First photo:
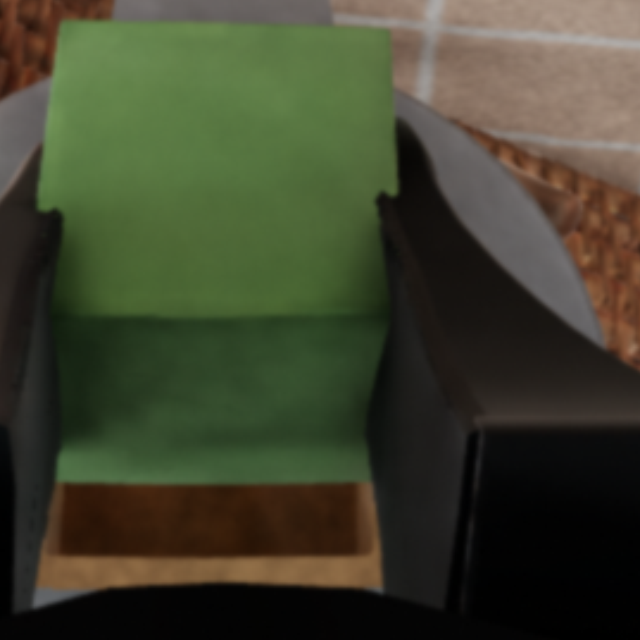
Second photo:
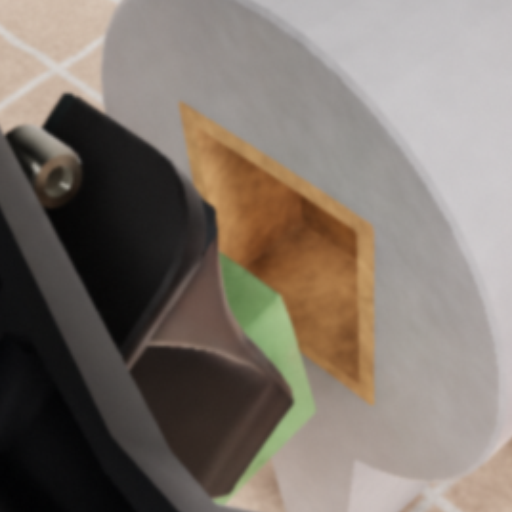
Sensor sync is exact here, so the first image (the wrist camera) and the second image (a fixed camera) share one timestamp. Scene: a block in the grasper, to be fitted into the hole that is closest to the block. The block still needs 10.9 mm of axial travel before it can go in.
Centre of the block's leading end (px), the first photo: (221, 344)
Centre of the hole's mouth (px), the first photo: (215, 396)
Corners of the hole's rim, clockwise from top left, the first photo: (65, 247), (368, 252), (376, 557), (44, 558)
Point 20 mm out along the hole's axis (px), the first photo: (218, 332)
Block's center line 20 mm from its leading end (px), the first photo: (221, 242)
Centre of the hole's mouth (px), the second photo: (280, 259)
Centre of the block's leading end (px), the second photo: (231, 303)
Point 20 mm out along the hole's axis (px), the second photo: (188, 326)
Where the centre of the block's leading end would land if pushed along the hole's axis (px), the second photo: (279, 267)
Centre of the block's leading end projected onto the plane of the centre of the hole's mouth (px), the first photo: (219, 378)

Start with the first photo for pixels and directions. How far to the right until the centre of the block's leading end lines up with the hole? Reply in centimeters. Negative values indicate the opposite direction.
0.0

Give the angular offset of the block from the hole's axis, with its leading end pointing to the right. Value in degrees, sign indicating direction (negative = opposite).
2

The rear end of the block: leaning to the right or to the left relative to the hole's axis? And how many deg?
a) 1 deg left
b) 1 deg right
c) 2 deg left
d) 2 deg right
c

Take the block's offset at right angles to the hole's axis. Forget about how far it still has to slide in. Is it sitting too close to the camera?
No

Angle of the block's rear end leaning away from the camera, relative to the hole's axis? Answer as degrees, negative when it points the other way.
10

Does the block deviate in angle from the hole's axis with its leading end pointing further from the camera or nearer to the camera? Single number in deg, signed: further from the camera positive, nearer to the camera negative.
-10
